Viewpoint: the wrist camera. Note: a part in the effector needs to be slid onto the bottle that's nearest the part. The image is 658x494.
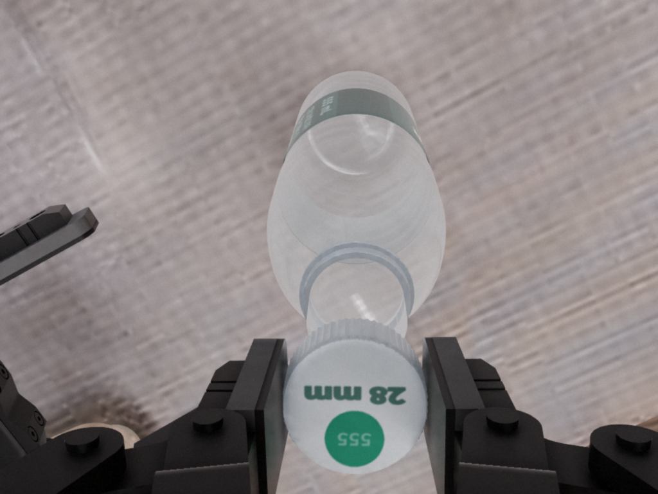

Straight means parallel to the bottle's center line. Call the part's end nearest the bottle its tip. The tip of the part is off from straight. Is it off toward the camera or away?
away
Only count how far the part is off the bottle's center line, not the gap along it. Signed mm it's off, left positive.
0.7 mm
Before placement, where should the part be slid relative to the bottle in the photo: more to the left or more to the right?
It should be slid more to the right.
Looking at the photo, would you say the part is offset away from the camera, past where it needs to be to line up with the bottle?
Yes
